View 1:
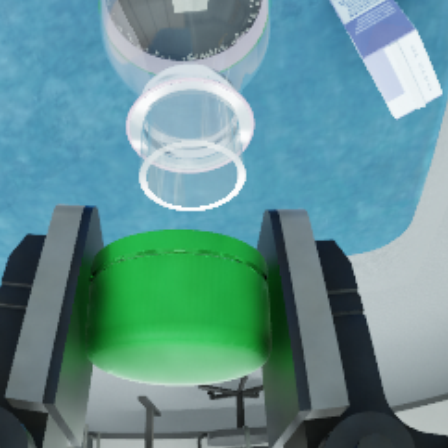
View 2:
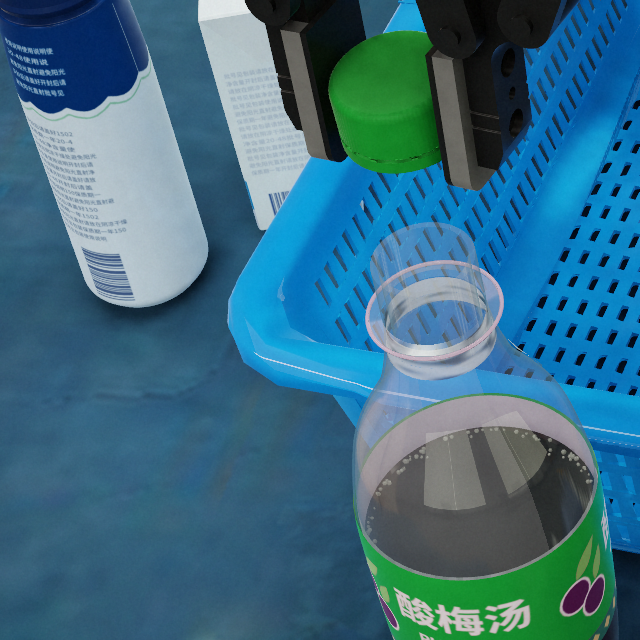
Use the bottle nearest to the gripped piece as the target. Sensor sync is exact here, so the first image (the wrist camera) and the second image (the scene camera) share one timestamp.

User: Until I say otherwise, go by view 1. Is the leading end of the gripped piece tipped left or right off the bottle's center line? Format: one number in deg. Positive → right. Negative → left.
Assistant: 1
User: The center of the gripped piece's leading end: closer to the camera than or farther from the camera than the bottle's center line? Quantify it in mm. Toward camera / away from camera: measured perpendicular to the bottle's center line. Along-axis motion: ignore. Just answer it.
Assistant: 10 mm closer
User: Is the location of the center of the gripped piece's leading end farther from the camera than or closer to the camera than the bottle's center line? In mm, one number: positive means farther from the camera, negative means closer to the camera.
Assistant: -10
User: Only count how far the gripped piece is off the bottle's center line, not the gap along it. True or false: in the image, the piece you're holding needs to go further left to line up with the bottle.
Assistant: False
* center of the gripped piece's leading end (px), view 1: x=179, y=274
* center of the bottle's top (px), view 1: x=192, y=178
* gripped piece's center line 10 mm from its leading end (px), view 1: x=178, y=327
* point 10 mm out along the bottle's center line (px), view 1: x=193, y=213
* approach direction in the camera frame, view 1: [0.02, -0.68, 0.73]
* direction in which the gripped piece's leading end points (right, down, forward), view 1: [0.03, -0.72, 0.69]
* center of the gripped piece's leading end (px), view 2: x=407, y=126
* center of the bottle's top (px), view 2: x=422, y=258
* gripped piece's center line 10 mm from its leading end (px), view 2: x=398, y=94
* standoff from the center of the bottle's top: 31 mm
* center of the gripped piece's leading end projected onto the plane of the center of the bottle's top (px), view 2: x=430, y=226
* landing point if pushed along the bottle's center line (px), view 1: x=178, y=147
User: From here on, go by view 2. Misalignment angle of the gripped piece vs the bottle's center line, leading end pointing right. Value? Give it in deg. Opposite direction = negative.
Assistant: 3
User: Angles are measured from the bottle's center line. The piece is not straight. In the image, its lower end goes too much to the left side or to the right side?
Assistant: right
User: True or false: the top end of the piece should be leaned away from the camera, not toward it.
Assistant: True
